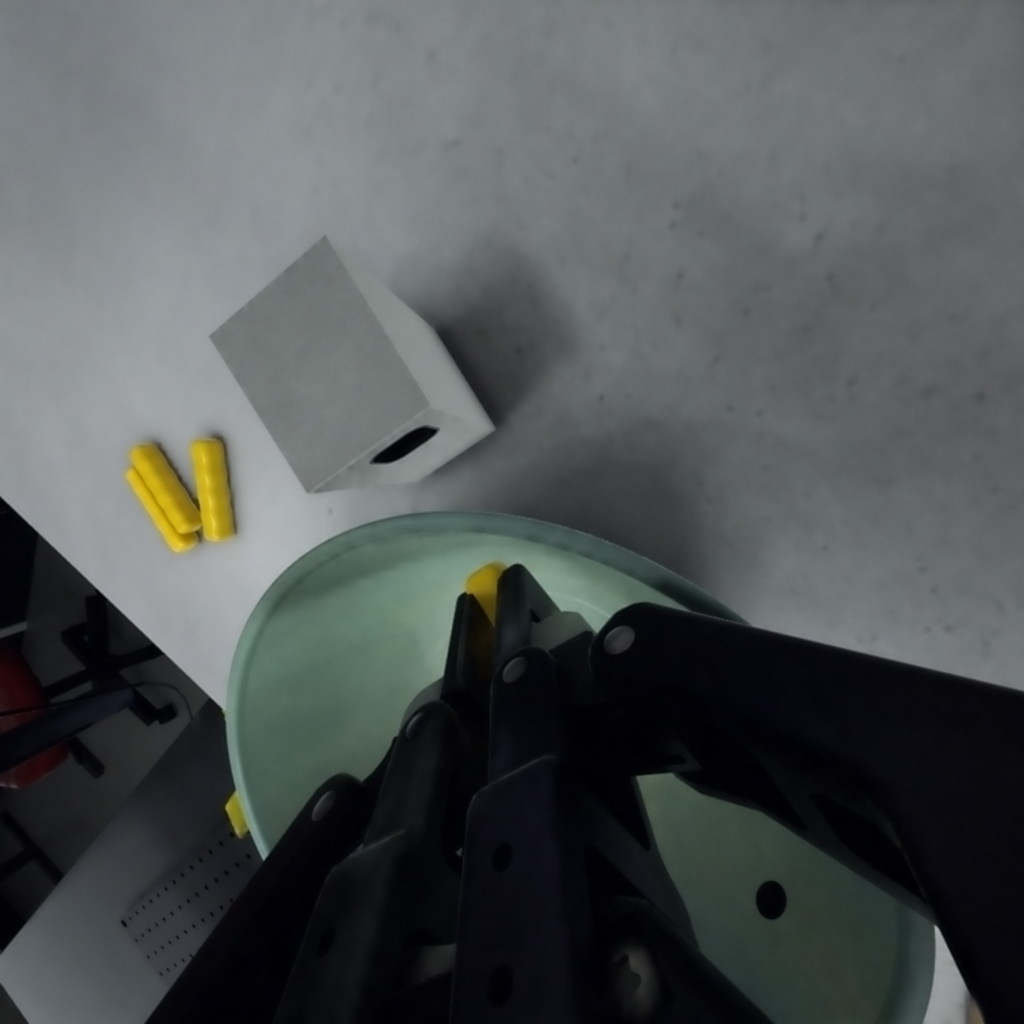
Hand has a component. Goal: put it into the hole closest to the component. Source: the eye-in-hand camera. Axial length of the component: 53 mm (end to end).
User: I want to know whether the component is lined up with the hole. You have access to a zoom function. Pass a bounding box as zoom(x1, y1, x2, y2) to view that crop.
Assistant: zoom(270, 390, 570, 690)
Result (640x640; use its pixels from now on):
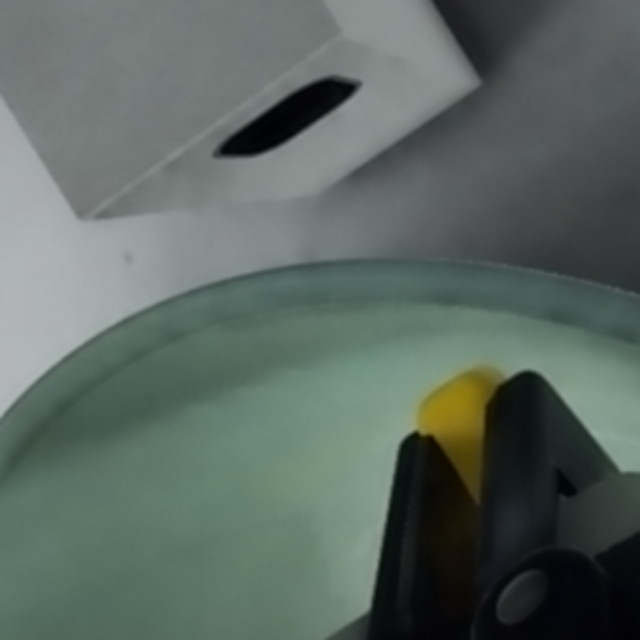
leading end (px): [449, 381]
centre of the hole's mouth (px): [290, 119]
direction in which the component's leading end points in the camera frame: [-0.56, -0.82, 0.11]
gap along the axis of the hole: 39.1 mm
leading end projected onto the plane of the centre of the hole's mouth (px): [284, 117]
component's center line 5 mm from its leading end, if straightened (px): [470, 414]

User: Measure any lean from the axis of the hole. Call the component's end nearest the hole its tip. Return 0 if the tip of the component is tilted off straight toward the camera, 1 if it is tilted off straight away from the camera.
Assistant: 1

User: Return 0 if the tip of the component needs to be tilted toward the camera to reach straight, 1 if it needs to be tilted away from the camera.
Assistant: 0

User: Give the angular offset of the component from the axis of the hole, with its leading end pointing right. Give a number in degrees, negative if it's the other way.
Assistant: -1

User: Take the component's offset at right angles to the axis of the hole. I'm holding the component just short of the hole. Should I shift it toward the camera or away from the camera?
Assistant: I should shift it away from the camera.

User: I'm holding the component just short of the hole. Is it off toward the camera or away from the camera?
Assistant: It's off toward the camera.
